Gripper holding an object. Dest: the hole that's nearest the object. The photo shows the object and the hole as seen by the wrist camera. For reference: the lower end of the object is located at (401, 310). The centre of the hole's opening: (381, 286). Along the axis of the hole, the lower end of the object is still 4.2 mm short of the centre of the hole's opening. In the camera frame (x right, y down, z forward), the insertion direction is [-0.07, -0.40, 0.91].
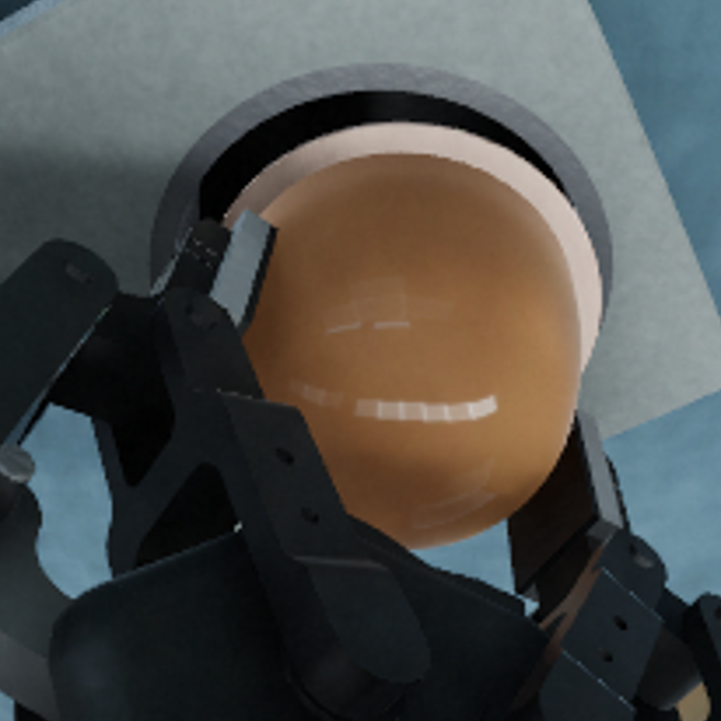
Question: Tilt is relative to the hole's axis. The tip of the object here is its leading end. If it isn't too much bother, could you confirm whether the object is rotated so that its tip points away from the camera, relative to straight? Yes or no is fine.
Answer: Yes
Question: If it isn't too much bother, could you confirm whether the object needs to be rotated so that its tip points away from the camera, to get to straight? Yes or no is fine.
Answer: No
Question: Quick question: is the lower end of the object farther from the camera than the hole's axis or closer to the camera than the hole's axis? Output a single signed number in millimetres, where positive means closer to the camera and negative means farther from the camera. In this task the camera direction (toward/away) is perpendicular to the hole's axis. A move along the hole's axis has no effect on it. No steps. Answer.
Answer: -3.2
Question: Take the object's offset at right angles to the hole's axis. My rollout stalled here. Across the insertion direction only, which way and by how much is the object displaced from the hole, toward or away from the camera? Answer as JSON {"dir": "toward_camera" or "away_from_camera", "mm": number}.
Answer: {"dir": "away_from_camera", "mm": 3.2}
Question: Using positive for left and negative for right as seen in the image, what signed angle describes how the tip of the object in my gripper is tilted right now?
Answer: -2°
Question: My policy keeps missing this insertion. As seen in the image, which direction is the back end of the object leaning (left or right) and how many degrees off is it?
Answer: Left, 2 degrees
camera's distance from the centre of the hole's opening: 21.4 cm
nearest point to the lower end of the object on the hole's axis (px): (381, 297)
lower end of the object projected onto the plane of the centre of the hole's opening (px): (401, 299)
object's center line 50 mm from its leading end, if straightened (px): (407, 472)
